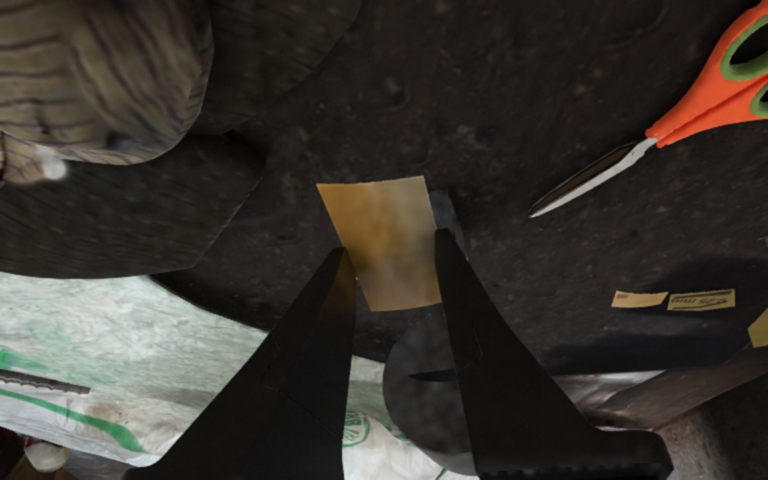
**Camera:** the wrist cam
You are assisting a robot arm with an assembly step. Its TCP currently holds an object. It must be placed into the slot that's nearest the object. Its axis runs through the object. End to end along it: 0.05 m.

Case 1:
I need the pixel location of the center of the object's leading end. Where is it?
(412, 307)
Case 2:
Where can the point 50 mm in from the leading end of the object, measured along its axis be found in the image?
(358, 175)
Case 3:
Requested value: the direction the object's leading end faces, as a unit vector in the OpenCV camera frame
[0.32, 0.78, 0.54]
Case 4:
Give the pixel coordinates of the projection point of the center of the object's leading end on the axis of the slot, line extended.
(436, 350)
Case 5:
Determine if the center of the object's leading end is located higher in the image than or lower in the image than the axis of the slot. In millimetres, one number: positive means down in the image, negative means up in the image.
-15.5
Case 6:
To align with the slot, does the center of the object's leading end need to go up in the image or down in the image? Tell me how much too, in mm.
Down, 15.5 mm
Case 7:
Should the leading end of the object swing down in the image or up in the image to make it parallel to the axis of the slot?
Up
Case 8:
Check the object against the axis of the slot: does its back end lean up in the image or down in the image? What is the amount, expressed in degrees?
Up, 18 degrees
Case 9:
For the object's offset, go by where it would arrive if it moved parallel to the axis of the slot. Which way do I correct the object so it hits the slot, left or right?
right
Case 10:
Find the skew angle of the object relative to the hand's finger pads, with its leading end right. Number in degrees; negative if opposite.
3
